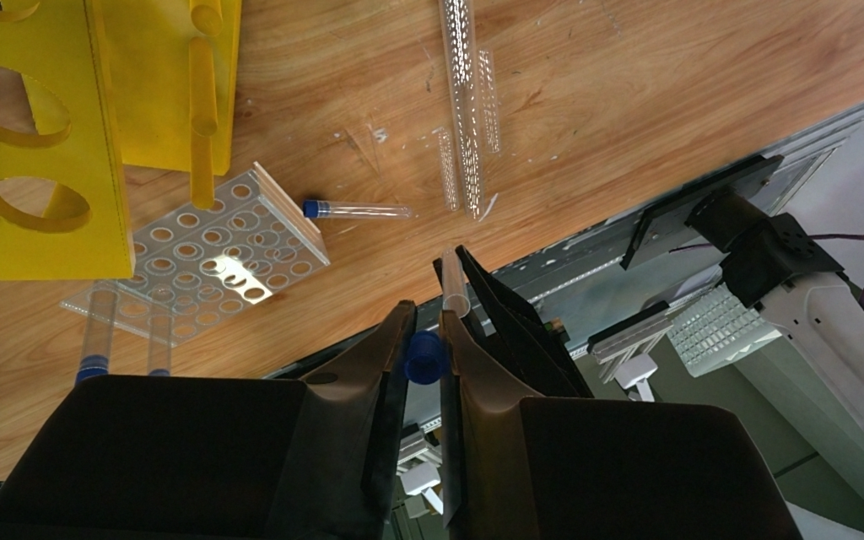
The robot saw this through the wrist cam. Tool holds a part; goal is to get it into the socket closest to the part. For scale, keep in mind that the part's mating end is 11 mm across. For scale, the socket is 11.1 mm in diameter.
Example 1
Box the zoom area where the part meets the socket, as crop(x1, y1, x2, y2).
crop(360, 270, 480, 390)
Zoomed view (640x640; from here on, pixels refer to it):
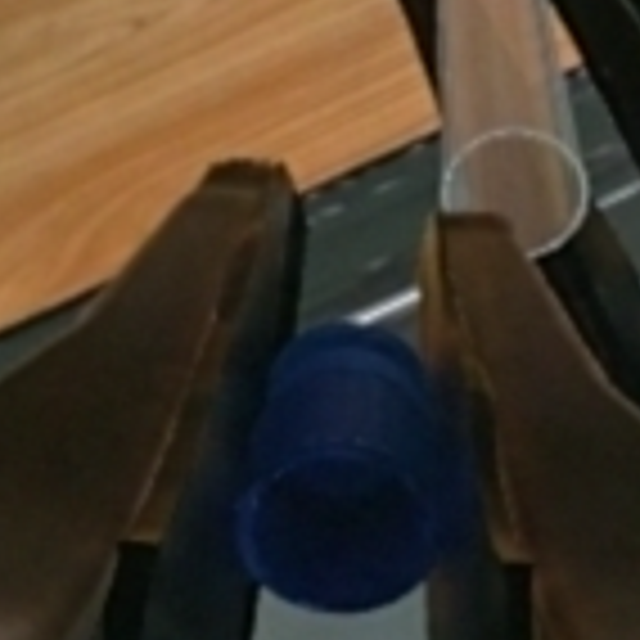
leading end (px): (349, 377)
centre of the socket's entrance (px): (514, 194)
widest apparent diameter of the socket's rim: 136 px
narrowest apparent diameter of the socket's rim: 121 px
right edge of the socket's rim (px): (582, 192)
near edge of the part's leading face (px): (345, 309)
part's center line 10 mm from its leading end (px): (343, 465)
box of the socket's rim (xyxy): [446, 132, 581, 253]
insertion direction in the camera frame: [0.01, -0.35, 0.94]
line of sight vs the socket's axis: 27 deg
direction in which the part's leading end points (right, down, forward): [0.02, -0.39, 0.92]
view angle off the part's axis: 34 deg
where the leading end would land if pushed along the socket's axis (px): (359, 183)
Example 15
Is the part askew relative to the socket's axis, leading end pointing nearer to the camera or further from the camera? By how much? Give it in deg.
2 deg nearer
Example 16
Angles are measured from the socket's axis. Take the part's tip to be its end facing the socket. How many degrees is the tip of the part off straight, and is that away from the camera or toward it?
2°, toward the camera
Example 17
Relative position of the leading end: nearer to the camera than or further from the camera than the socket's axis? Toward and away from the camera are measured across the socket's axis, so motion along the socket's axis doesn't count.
nearer
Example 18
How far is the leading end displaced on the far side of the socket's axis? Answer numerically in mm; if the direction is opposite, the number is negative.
-1.4
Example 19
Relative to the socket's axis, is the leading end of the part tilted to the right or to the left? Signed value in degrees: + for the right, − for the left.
1
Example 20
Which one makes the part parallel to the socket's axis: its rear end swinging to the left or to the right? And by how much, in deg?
1 deg right
